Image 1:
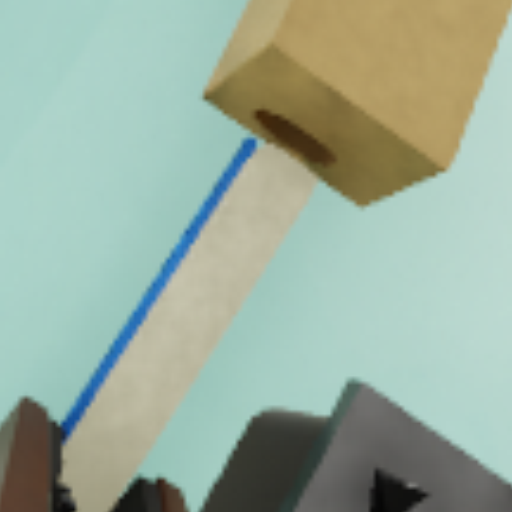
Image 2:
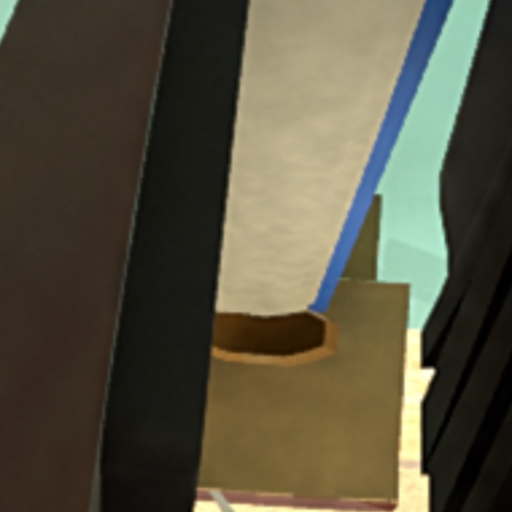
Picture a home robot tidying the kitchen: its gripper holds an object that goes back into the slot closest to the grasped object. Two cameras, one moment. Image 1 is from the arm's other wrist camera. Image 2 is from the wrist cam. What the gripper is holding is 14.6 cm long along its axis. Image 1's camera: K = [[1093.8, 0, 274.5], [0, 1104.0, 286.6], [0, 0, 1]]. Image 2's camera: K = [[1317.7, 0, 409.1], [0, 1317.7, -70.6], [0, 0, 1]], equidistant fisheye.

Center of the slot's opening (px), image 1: (295, 138)
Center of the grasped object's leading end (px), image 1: (286, 155)
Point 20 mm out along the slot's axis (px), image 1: (243, 252)
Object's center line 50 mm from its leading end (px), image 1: (101, 443)
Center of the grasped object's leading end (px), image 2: (258, 299)
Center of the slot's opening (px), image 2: (265, 333)
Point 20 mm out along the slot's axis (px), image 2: (268, 338)
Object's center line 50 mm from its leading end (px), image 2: (319, 62)
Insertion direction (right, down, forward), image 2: [-0.12, 0.28, 0.95]
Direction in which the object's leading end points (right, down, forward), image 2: [-0.18, 0.55, 0.82]
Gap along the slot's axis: 1.3 mm
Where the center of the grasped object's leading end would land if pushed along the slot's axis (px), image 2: (258, 299)
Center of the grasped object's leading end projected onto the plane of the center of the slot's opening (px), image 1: (289, 148)
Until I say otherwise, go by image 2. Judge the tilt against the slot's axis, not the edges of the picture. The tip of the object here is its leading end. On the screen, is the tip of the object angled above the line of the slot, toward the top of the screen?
No
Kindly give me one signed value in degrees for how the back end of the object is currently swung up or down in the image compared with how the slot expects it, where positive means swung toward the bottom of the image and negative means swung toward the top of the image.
-17°
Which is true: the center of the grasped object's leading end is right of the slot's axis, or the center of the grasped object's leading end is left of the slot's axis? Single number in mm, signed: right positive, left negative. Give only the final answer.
-0.7
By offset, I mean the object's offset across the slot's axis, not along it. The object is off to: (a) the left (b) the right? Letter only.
a
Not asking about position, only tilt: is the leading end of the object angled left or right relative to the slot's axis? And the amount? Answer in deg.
Left, 4°
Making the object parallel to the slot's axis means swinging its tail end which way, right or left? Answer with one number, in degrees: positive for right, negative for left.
-4
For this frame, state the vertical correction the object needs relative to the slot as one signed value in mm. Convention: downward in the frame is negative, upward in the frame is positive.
-3.3 mm
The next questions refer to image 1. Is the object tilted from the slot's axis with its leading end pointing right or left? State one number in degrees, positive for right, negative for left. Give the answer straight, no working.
8
